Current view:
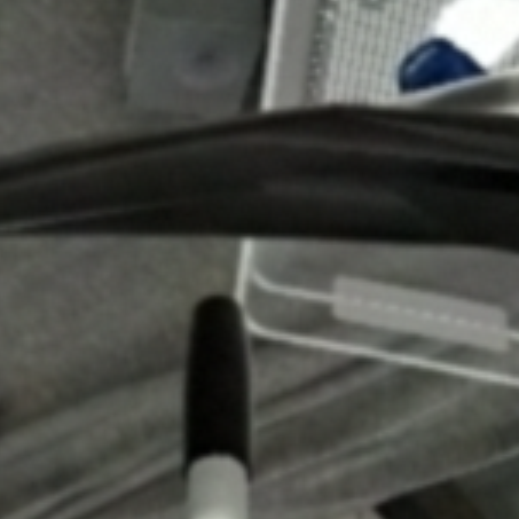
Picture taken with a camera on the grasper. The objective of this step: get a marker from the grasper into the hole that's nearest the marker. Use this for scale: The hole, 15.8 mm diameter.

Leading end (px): (218, 313)
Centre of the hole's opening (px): (204, 68)
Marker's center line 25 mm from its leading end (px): (218, 384)
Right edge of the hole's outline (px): (232, 68)
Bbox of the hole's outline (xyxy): [176, 49, 232, 87]
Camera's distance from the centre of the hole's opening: 28.5 cm
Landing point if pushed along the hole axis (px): (215, 74)
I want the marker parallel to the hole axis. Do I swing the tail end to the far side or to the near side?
Far side
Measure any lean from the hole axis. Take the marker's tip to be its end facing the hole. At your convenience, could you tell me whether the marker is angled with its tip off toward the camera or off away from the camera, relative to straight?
Away
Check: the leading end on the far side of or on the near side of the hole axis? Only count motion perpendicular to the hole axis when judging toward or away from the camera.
Far side
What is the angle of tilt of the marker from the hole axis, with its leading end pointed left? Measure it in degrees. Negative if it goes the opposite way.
-1
